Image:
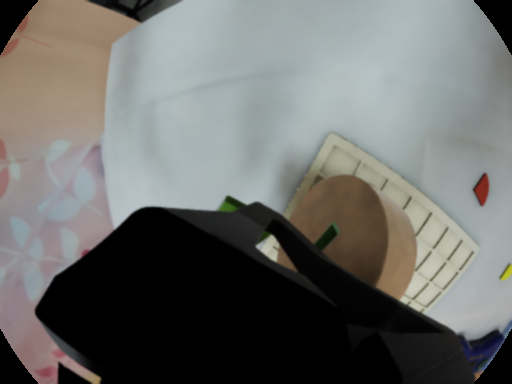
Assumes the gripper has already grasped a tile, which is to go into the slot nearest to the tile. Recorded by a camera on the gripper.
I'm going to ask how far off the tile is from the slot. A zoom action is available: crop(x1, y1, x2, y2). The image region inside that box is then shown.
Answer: crop(220, 180, 360, 320)
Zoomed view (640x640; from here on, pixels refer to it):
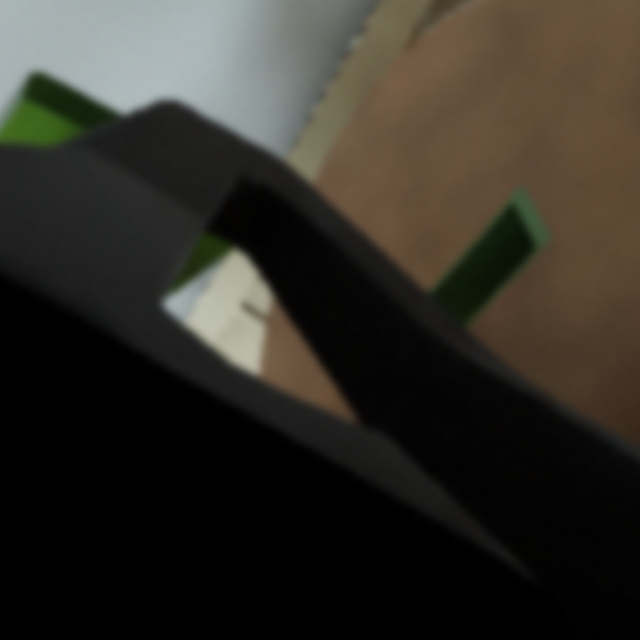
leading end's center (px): [197, 263]
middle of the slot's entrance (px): [446, 309]
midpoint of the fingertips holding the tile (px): [156, 250]
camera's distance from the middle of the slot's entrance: 10.8 cm
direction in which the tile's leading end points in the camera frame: [0.84, 0.45, 0.30]
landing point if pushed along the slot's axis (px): [438, 330]
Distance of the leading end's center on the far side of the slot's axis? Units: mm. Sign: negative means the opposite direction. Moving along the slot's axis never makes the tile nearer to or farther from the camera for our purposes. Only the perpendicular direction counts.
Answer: 0
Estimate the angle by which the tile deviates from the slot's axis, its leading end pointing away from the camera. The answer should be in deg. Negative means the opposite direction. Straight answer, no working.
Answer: +1
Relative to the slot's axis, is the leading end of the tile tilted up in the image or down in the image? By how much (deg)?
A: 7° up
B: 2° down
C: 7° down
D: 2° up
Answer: C
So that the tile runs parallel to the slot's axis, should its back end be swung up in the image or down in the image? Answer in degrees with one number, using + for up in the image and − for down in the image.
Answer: -7
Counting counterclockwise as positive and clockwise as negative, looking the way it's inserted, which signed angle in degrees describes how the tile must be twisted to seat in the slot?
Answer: 15°
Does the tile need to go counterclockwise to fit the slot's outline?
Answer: Yes
